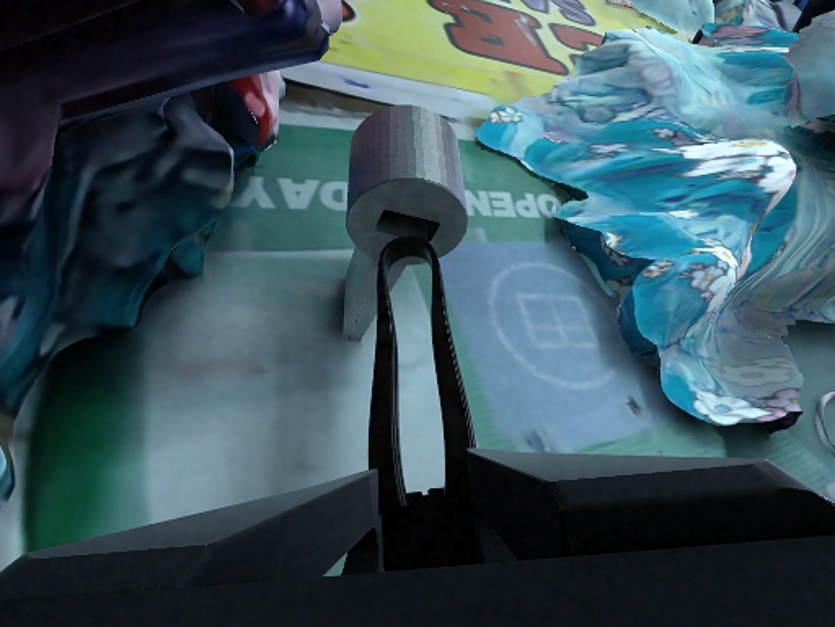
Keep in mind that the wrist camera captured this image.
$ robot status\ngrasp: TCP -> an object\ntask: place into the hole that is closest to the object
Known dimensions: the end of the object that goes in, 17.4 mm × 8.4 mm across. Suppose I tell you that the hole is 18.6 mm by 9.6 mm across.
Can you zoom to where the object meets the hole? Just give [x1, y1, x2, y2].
[210, 50, 580, 420]
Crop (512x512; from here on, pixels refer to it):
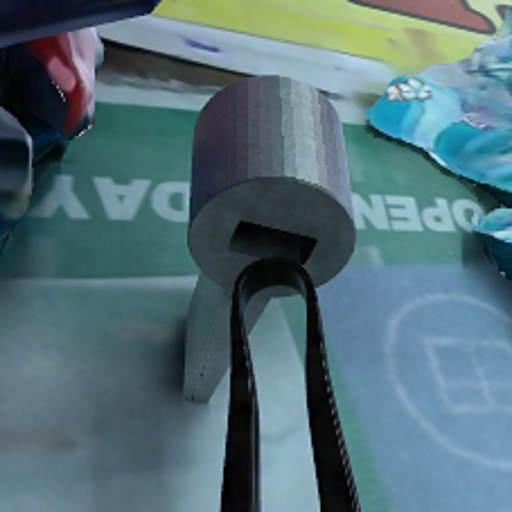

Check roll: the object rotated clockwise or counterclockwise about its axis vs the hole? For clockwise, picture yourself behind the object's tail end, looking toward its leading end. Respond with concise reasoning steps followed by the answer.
Across its leading end, its midline runs from (249,270) to (294,266)
Matched to the hole, that would run from (250,264) to (293,272)
So it's rolled about 25° counterclockwise
Answer: Counterclockwise

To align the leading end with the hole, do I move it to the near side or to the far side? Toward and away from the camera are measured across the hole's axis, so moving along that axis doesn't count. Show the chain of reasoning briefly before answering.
Leading end at (272,268), hole at (272,244)
Gap along the axis ≈ 10.7 mm
Pushed straight in, it lands at (270,231)
Its miss has a component of 13.1 px to the near side
Scale that way ≈ 3.25 px/mm
Offset = 13.1 / 3.25 = 4.0 mm
Answer: Far side

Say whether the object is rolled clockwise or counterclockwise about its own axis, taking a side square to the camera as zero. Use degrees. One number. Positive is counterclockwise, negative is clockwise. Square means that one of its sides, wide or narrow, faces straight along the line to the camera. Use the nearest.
3

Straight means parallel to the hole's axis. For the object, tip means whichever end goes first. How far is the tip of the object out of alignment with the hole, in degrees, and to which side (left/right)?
2 degrees, left

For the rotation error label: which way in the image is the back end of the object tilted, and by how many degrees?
Right, 2°
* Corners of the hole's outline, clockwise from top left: (238,220), (319,239), (303,267), (226,250)
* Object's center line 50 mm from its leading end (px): (289,495)
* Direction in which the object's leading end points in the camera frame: [-0.07, -0.85, 0.53]
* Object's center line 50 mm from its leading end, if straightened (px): (280,491)
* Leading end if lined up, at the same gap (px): (273,281)
